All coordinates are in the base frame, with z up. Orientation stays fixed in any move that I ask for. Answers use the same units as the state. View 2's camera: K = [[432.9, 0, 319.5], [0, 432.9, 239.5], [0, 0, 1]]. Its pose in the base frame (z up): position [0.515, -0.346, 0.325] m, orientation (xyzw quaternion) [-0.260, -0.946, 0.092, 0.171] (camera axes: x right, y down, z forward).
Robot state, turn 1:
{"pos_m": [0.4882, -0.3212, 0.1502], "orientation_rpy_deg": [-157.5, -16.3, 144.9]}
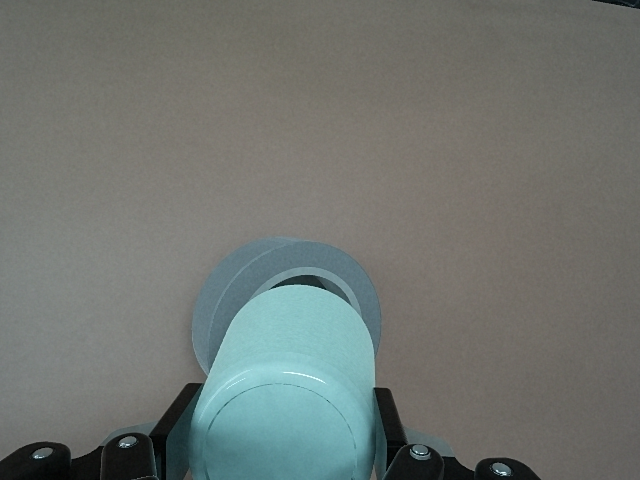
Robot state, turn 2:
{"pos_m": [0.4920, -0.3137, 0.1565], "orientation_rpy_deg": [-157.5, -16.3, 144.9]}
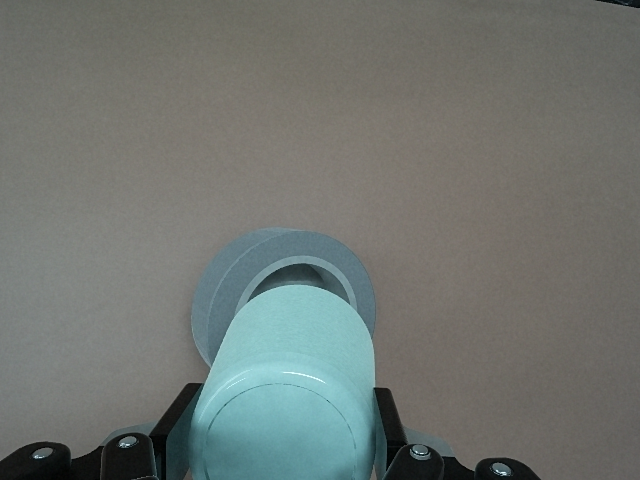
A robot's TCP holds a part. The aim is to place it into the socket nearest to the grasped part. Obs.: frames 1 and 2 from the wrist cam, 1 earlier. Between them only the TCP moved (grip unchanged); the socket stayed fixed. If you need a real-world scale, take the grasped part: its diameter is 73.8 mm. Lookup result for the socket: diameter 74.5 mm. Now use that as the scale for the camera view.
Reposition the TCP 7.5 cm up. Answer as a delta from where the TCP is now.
[0.0000, 0.0000, 0.0750]
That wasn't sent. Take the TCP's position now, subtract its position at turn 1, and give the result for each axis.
[0.0038, 0.0075, 0.0063]
